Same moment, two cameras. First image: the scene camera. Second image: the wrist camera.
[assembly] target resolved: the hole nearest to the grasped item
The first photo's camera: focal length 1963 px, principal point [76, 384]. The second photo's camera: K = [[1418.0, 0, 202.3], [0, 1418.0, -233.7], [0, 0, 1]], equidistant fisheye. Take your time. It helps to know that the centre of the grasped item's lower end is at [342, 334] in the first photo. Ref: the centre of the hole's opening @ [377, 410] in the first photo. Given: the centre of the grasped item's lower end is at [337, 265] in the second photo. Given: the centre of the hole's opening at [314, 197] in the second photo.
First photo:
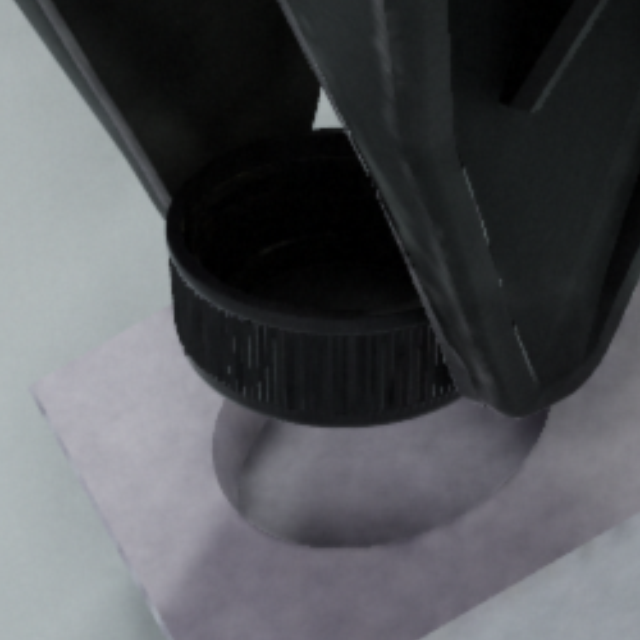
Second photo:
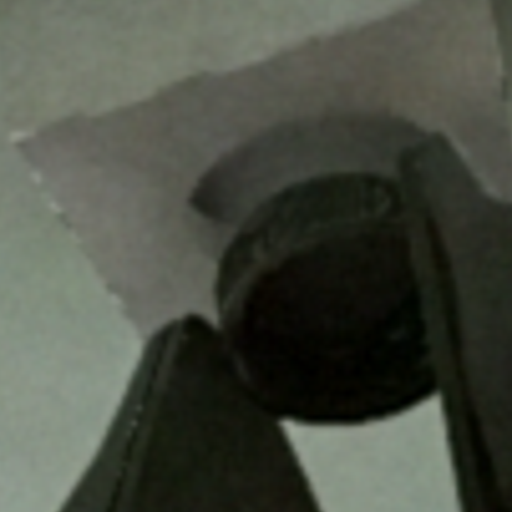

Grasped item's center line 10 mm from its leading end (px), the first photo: [342, 240]
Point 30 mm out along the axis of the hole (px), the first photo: [275, 170]
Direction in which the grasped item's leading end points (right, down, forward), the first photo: [0.08, 0.79, 0.60]
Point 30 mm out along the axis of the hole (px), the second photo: [380, 404]
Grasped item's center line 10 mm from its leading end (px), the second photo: [352, 318]
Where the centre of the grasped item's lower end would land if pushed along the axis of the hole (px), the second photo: [315, 198]
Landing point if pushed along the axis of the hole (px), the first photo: [375, 411]
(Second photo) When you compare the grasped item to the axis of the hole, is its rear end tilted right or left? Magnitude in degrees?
1° left
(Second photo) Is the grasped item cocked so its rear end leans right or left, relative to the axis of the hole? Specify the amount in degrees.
1° left
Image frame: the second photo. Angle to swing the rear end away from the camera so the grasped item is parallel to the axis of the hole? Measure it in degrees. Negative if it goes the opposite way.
19
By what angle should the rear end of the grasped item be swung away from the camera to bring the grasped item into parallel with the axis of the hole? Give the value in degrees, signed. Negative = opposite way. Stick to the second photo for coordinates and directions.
19
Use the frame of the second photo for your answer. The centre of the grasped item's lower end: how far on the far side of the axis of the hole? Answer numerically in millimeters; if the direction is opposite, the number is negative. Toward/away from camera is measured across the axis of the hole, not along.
0.2
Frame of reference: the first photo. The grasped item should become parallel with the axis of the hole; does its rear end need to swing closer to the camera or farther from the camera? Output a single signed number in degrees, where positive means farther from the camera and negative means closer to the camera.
-4
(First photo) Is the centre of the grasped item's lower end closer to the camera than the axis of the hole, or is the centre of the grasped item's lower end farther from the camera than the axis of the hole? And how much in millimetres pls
0.1 mm closer
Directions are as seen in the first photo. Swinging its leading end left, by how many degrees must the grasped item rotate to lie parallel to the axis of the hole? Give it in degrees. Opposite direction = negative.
-18
